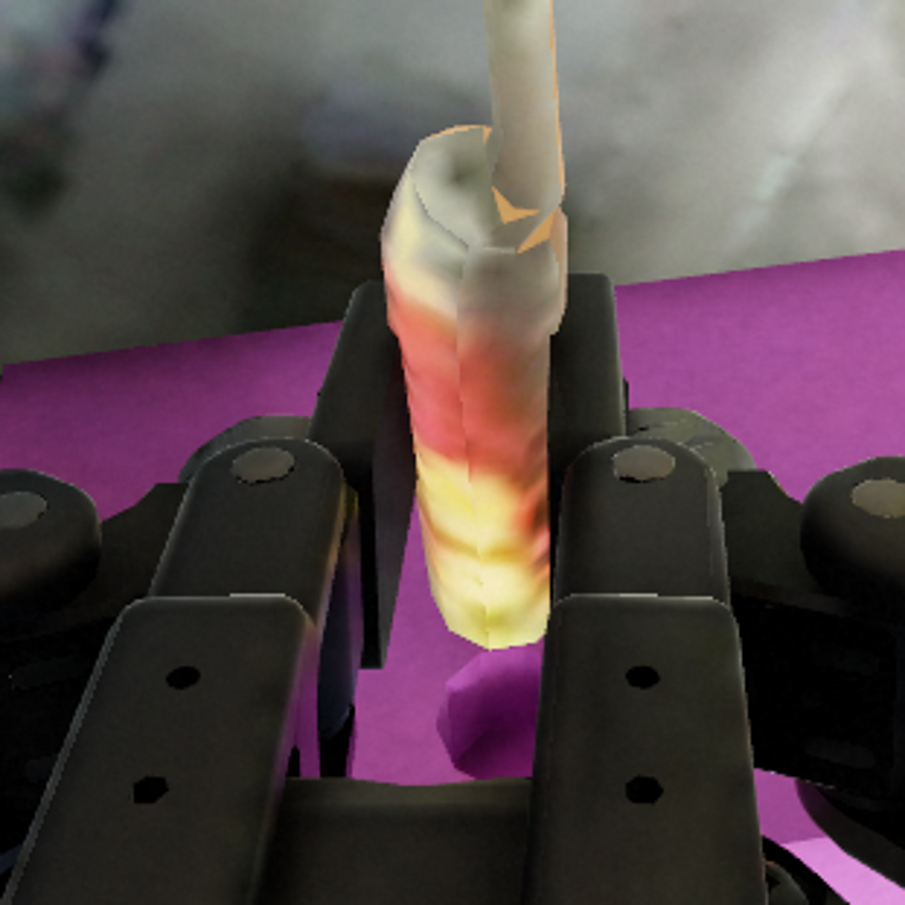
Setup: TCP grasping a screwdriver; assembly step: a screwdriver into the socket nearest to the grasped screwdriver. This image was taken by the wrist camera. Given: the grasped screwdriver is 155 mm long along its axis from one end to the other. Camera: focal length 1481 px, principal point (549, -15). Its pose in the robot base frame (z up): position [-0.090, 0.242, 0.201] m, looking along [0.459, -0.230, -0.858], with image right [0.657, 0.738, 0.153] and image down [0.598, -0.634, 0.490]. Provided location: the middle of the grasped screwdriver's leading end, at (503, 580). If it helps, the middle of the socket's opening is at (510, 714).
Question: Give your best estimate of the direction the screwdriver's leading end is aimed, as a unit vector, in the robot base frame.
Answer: [0.78, -0.61, -0.14]
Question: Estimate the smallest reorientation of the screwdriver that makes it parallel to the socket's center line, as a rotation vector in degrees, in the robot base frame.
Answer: [-5, -6, -2]
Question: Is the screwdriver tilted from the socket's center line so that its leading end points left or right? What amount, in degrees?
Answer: 1.0° right
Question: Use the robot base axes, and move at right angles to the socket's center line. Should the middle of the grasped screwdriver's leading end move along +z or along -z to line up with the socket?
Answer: +z
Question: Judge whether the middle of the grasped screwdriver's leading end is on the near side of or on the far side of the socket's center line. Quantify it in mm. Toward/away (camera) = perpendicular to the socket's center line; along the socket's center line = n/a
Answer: 2.1 mm to the far side
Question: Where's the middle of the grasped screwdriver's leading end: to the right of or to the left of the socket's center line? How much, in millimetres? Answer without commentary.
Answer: 0.2 mm right
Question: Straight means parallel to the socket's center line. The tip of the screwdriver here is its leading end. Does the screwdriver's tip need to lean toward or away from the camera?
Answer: It needs to lean toward the camera.
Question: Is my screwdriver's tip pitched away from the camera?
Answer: Yes.
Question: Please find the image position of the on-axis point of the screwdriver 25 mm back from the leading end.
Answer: (491, 463)
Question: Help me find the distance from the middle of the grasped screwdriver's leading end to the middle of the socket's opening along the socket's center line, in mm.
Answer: 23.8
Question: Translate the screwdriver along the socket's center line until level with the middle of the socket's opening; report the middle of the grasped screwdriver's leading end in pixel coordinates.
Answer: (511, 700)
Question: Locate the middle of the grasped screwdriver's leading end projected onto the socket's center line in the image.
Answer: (502, 594)
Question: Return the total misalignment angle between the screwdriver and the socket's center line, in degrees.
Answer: 8.4
